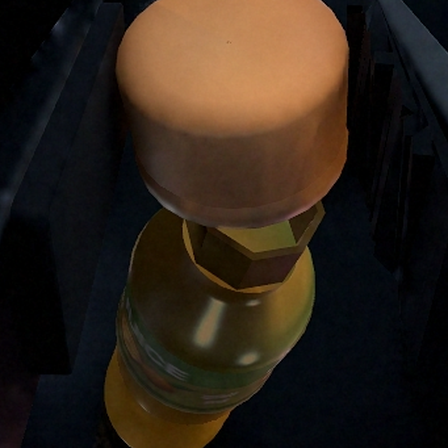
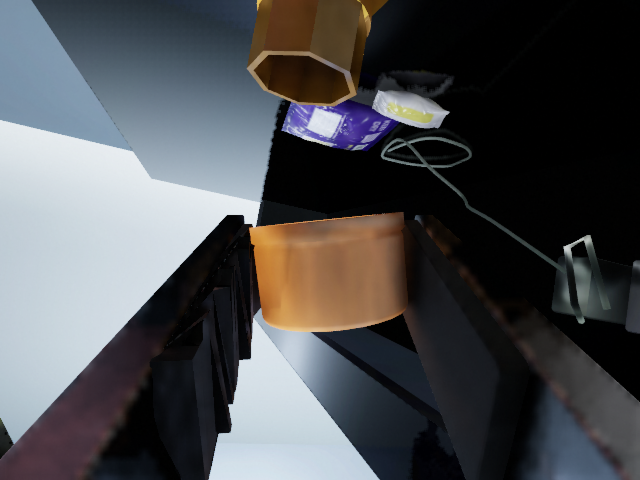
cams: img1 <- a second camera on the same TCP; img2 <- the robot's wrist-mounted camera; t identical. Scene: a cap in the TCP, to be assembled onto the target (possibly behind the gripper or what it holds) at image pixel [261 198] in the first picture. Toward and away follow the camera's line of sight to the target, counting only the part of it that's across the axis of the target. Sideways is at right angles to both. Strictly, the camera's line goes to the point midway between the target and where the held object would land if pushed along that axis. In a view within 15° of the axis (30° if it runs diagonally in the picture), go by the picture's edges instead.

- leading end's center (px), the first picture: (239, 139)
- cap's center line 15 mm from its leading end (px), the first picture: (231, 65)
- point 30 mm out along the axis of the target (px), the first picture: (304, 109)
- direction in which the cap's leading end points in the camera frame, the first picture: [0.13, 0.69, 0.72]
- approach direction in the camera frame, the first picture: [-0.14, 0.59, 0.80]
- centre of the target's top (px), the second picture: (302, 82)
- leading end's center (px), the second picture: (325, 219)
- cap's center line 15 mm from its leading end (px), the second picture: (333, 292)
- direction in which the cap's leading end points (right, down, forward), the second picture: [-0.10, -0.99, -0.06]
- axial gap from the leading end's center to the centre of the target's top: 31.4 mm
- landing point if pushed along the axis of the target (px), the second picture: (351, 72)
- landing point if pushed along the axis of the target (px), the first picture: (205, 231)

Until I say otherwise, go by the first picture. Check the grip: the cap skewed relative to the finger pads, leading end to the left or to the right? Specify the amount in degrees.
right, 5.9 degrees

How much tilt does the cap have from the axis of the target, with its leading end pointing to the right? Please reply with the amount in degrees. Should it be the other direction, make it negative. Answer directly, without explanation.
17.3

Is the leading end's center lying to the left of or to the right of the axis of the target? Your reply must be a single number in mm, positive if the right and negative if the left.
-7.1

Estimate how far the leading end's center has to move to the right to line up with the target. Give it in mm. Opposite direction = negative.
7.1

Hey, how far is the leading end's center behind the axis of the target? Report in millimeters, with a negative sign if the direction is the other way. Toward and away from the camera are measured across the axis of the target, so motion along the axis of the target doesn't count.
-11.4

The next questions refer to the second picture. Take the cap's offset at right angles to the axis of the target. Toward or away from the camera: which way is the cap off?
Toward the camera

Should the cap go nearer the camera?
No
